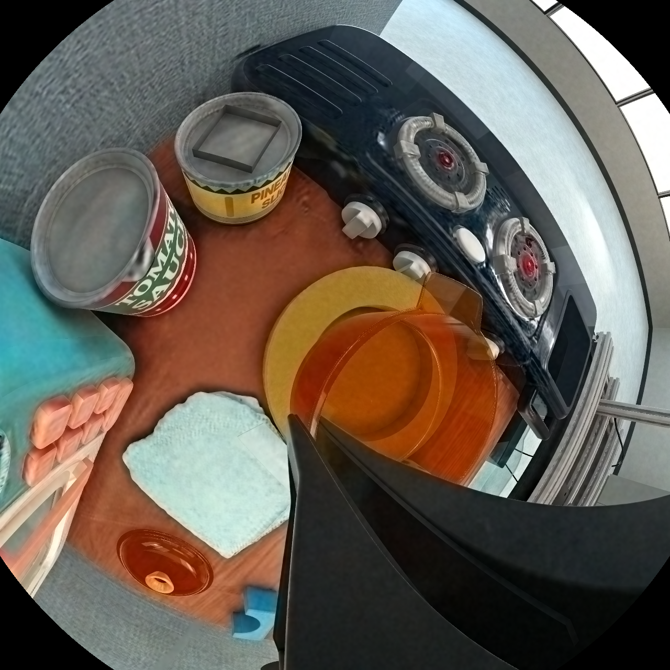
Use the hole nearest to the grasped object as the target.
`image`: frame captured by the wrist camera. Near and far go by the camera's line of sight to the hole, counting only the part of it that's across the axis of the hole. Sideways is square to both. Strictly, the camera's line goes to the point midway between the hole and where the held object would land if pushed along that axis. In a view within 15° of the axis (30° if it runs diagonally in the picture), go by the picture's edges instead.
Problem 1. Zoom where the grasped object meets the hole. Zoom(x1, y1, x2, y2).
zoom(210, 190, 500, 480)
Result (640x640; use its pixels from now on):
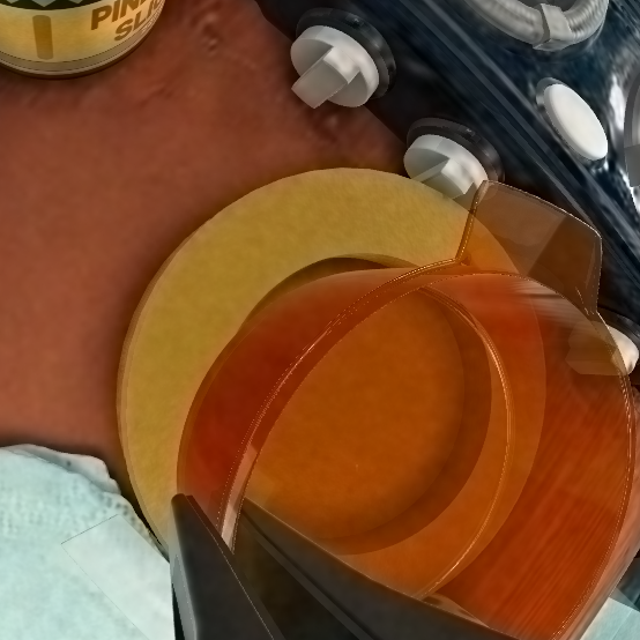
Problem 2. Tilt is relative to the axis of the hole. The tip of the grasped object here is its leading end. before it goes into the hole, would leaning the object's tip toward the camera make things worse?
yes
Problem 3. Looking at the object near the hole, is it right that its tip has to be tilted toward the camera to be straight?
No
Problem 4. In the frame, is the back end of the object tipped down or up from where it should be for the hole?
down
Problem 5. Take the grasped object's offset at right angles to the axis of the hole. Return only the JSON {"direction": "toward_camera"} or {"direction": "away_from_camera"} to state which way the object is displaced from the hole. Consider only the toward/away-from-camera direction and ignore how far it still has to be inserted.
{"direction": "toward_camera"}
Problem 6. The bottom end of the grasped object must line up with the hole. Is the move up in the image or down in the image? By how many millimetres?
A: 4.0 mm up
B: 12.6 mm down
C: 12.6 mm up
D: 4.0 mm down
C
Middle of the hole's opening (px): [368, 409]
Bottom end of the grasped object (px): [367, 464]
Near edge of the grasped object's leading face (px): [193, 395]
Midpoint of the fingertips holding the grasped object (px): [196, 504]
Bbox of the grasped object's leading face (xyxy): [175, 269, 510, 631]
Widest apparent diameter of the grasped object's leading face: 378 px
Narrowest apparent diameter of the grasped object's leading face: 316 px
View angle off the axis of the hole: 28°
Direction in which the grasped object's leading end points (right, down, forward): [-0.35, -0.08, 0.93]
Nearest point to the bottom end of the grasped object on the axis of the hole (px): [442, 433]
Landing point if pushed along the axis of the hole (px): [304, 431]
